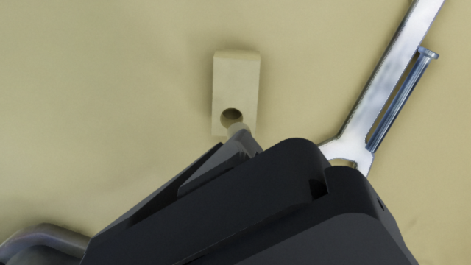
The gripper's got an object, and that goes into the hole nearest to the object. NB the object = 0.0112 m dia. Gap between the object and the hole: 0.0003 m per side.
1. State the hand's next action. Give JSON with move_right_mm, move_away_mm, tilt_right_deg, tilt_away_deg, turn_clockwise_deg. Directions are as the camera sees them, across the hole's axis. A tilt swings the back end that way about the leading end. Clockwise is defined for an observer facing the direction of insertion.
{"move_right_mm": -3.9, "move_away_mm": 0.2, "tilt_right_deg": -6, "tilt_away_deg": -4, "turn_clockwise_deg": 0}
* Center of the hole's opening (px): (231, 118)
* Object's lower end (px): (238, 132)
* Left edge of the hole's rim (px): (219, 118)
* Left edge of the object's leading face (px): (226, 132)
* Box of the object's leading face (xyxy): [226, 121, 250, 143]
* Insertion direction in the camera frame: [0.02, -0.37, 0.93]
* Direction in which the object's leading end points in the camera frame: [-0.08, -0.44, 0.89]
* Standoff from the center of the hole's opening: 18.8 mm
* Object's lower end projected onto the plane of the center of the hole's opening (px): (239, 119)
